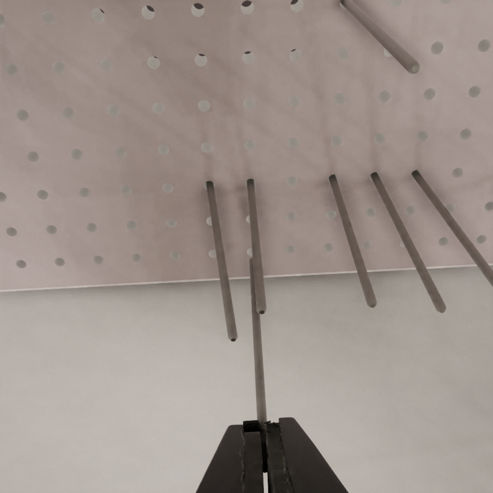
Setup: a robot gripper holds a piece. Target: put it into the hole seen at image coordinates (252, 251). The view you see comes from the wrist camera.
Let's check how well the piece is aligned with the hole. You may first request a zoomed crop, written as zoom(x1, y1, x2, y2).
zoom(160, 170, 330, 340)
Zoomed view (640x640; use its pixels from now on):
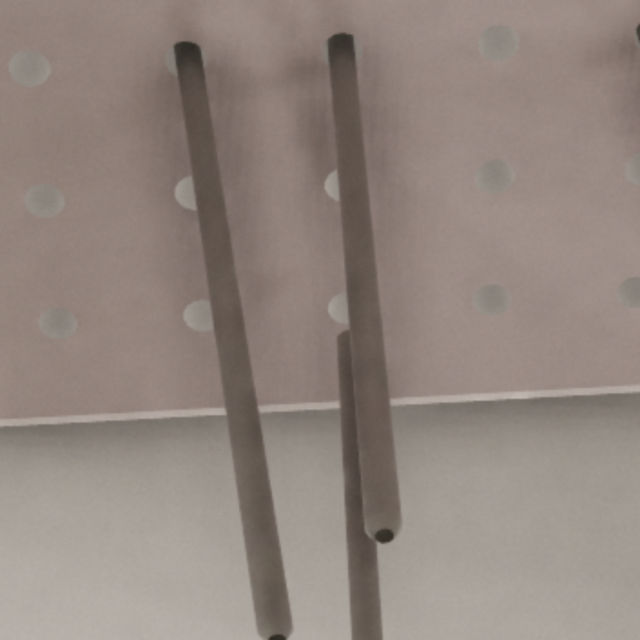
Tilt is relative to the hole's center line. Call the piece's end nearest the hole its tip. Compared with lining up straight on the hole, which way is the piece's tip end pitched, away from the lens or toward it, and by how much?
Toward the lens, 3°
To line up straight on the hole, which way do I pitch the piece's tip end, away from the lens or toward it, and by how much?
Away from the lens, 3°
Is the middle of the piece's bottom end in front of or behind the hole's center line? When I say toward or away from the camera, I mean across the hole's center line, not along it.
in front
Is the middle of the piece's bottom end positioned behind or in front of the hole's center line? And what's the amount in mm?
in front, 3.7 mm
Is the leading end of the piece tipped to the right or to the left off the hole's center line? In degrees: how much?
right, 1°
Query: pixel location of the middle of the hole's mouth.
(347, 307)
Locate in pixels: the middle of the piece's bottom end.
(349, 334)
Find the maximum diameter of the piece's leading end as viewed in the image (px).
27 px
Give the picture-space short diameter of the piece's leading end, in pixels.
21 px
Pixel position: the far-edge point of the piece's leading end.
(350, 345)
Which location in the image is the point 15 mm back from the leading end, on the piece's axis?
(358, 492)
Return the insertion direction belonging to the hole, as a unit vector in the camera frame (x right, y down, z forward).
[-0.04, -0.55, 0.84]
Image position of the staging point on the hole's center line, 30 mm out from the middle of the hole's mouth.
(370, 603)
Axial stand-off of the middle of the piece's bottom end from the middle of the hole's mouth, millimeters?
8.7 mm
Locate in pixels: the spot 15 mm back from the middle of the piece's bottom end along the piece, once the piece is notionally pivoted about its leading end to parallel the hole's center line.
(361, 481)
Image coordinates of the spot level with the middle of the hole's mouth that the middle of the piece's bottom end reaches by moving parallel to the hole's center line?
(343, 261)
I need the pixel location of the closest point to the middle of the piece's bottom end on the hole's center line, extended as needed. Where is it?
(352, 382)
